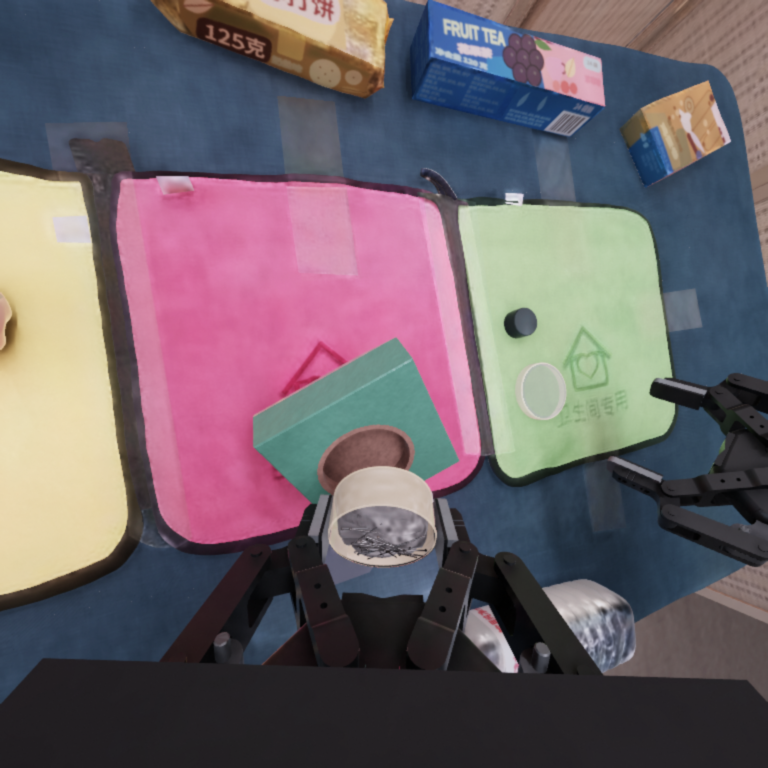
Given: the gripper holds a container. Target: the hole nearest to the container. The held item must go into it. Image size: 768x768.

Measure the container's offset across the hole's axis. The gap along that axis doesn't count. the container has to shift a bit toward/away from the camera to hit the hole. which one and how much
away, 3.9 mm
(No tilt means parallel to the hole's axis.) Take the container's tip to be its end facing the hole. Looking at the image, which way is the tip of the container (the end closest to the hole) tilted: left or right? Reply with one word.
right
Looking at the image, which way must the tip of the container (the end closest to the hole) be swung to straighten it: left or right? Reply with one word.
left
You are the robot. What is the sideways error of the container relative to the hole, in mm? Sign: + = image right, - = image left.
+1.2 mm
